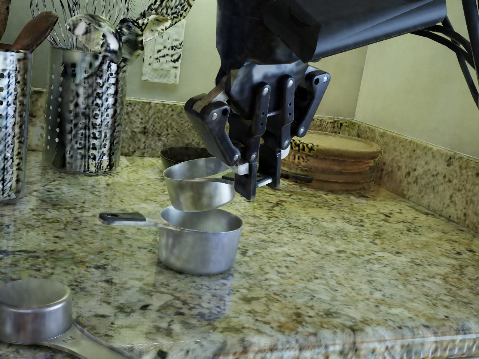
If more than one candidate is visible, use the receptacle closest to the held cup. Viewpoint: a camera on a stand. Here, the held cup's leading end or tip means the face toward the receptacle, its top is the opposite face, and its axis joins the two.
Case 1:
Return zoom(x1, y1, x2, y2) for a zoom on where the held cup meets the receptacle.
zoom(120, 150, 290, 320)
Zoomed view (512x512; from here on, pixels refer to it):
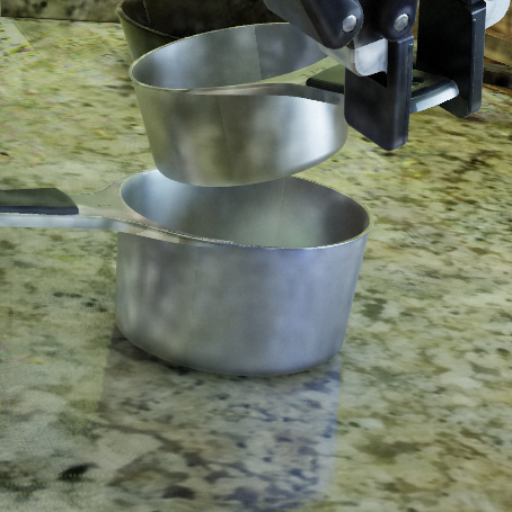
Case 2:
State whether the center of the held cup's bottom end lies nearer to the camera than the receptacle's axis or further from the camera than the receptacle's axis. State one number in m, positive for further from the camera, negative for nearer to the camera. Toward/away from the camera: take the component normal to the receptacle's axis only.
-0.0012
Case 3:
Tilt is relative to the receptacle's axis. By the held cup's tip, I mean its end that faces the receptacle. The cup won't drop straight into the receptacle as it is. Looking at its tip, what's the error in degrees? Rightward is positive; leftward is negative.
+16.0°
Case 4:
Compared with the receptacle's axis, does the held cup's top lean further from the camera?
no
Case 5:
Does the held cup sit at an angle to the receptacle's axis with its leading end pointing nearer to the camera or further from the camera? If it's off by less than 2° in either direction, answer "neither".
further
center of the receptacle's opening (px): (245,203)
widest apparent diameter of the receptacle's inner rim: 249 px
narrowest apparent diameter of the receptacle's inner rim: 75 px
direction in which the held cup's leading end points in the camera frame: [0.14, 0.95, 0.30]
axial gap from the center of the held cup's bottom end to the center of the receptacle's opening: 0.0182 m
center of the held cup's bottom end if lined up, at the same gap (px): (252,152)
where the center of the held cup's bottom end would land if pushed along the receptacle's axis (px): (245,204)
